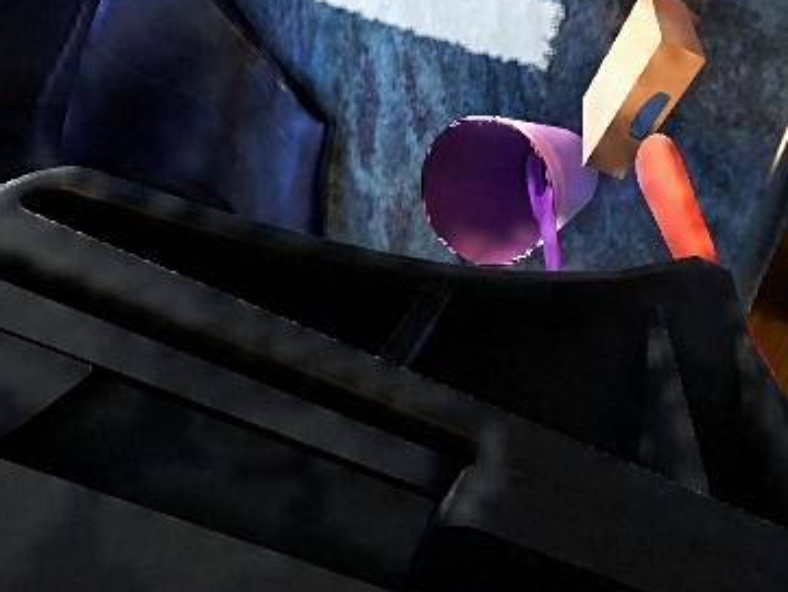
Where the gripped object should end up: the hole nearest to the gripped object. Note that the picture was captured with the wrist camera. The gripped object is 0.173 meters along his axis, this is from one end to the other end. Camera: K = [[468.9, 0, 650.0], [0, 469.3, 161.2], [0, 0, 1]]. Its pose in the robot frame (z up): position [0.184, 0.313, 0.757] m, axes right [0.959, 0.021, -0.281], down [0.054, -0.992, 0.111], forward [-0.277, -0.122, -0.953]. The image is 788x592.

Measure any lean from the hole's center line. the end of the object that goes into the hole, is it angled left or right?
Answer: left
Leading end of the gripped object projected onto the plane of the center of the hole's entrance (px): (642, 117)
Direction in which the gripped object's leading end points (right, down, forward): [-0.24, -0.56, 0.79]
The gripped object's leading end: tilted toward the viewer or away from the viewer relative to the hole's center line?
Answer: Away
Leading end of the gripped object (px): (647, 146)
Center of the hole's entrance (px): (646, 115)
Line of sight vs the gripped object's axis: 36°
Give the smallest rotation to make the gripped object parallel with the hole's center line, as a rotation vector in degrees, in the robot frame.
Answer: [5, -6, -7]
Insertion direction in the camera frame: [-0.10, -0.66, 0.74]
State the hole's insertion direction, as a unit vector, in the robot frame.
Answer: [-0.34, 0.57, -0.75]
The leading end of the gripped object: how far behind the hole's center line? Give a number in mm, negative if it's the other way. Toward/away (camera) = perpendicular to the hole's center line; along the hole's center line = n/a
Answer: +0.6
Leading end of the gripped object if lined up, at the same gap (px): (651, 144)
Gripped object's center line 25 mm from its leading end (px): (663, 182)
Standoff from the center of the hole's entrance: 20.1 mm
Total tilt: 11°
